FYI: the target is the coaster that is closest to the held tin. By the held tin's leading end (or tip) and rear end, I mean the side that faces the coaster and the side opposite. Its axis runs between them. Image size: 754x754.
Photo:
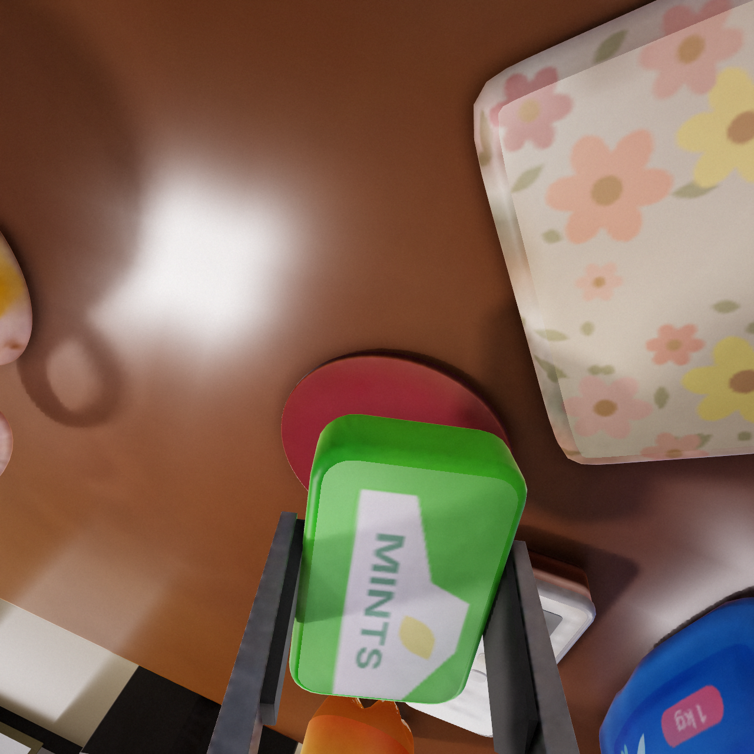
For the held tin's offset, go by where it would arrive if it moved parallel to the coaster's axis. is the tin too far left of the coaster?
no
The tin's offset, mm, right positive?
10.5 mm
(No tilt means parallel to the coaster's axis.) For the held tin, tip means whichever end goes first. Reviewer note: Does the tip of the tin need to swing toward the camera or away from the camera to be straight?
The tip needs to swing 14.2° toward the camera.
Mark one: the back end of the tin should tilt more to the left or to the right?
left
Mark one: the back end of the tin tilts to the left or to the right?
right
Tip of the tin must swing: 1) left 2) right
2
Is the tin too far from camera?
No
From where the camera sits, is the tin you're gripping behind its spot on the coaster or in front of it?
In front
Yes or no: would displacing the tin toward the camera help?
No
